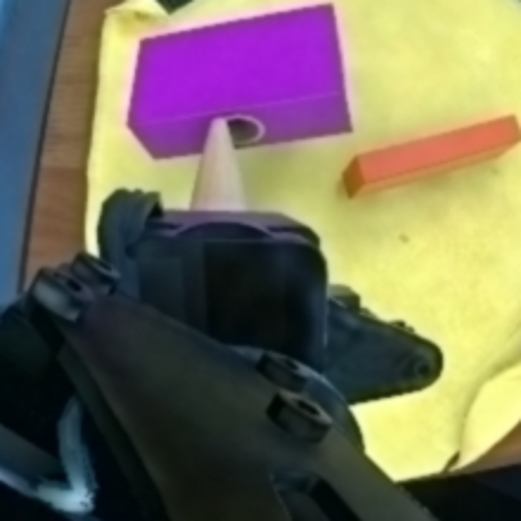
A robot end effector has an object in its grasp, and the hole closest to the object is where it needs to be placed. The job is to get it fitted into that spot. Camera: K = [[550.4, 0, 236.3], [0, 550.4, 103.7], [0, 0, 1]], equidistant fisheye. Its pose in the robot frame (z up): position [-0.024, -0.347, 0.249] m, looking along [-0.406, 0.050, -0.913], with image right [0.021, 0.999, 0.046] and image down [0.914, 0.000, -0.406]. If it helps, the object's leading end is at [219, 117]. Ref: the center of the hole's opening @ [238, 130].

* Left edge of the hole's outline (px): [217, 130]
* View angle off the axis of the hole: 56°
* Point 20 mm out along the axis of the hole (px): [237, 181]
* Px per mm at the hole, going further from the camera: 1.6
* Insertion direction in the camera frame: [0.01, -0.81, 0.59]
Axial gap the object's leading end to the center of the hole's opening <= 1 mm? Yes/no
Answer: Yes
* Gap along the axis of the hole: 0 mm
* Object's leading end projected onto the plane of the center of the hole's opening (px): [219, 117]
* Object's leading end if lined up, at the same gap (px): [238, 131]
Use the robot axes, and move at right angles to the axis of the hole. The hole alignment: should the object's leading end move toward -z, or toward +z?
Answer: -z
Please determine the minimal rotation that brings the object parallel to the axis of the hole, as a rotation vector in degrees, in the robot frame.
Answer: [-1, -17, 0]
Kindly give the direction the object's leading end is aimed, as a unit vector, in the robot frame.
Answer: [-1.00, 0.04, 0.09]
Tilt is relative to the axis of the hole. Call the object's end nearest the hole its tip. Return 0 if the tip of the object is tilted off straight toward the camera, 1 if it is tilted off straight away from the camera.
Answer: 0
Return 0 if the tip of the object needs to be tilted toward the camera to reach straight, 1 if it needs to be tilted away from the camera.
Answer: 1
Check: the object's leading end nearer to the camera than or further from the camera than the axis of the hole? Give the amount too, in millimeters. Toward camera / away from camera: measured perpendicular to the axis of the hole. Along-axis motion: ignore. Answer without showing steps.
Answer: Nearer, 8 mm
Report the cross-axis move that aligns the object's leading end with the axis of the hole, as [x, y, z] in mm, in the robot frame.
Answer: [2.0, 6.8, -7.6]
